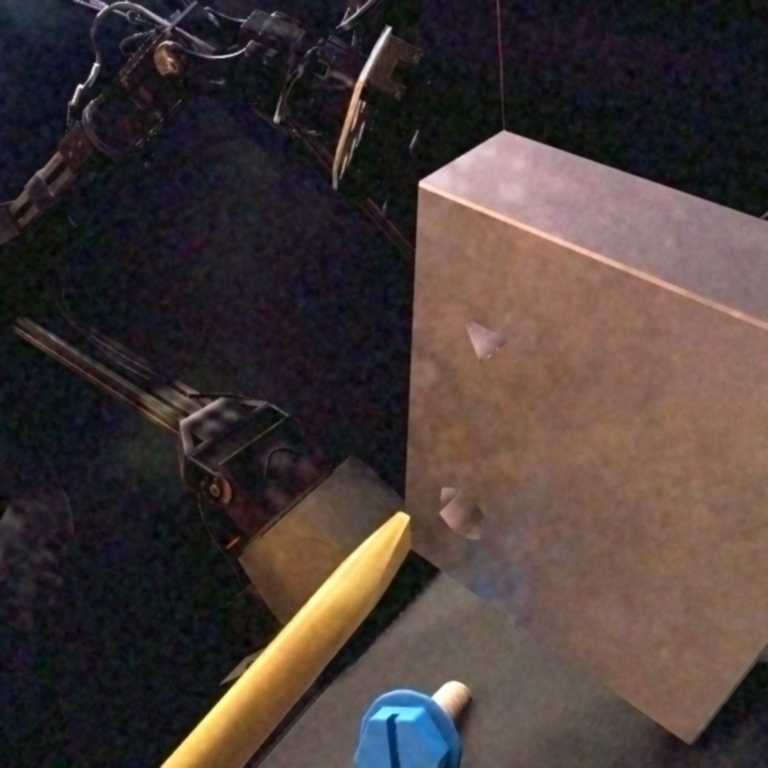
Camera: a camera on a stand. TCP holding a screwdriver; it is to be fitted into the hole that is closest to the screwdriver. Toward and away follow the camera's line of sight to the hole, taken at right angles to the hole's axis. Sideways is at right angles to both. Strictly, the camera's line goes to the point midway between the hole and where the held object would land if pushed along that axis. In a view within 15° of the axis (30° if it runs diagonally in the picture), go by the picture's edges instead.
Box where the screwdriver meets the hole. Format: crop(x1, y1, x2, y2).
crop(280, 380, 540, 640)
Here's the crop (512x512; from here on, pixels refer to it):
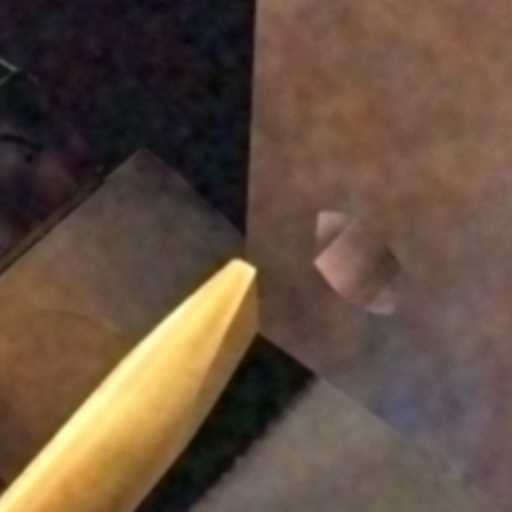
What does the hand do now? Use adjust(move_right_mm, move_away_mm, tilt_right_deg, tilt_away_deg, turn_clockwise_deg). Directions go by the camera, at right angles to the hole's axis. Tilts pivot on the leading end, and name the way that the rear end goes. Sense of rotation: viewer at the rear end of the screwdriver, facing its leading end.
adjust(6.5, -3.8, -4, -4, 0)
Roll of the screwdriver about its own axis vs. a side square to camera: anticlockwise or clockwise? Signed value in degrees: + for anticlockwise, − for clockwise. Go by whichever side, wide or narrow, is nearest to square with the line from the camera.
22
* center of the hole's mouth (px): [355, 263]
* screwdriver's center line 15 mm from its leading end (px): [167, 386]
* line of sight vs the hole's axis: 59°
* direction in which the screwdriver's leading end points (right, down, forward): [0.61, -0.60, 0.51]
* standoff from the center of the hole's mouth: 10 mm
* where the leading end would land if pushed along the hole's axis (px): [304, 236]
